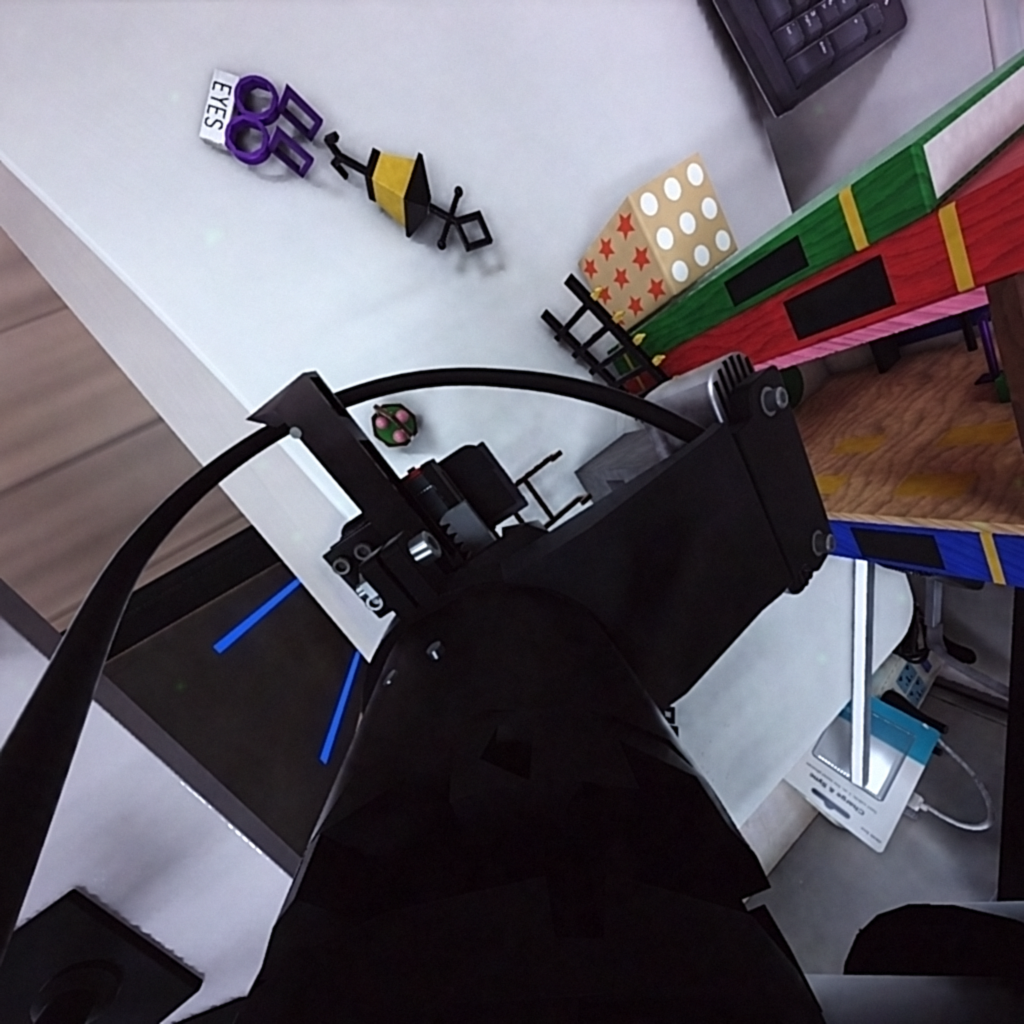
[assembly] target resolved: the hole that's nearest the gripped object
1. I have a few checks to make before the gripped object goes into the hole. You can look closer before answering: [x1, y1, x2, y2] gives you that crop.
[440, 300, 730, 590]
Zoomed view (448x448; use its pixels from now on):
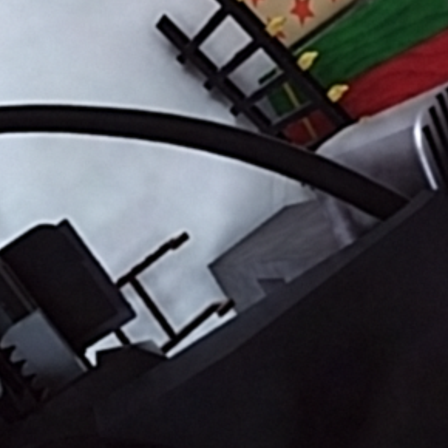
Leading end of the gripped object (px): (202, 271)
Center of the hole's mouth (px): (290, 315)
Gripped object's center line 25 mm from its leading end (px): (155, 309)
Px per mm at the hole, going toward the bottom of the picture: 2.5
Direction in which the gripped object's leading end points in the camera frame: [0.75, -0.61, 0.26]
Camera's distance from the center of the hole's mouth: 21.3 cm
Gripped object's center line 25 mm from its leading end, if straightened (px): (153, 308)
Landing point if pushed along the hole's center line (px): (239, 242)

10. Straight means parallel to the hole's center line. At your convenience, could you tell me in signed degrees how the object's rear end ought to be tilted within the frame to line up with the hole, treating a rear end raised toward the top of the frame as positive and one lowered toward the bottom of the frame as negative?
+2°

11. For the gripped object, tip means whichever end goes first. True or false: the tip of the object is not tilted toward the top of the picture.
False

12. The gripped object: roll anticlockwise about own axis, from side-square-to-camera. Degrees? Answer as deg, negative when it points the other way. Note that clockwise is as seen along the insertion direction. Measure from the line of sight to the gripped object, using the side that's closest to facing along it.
-11

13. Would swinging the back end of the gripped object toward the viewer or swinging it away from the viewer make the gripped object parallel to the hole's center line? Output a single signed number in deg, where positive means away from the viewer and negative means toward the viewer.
4

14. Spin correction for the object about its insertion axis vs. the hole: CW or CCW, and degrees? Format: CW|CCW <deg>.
CW 5

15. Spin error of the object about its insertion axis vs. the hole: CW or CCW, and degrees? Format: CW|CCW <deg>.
CCW 5

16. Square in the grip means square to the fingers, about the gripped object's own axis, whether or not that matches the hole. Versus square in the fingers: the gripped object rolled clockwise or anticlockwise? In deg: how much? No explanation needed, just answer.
5 degrees anticlockwise
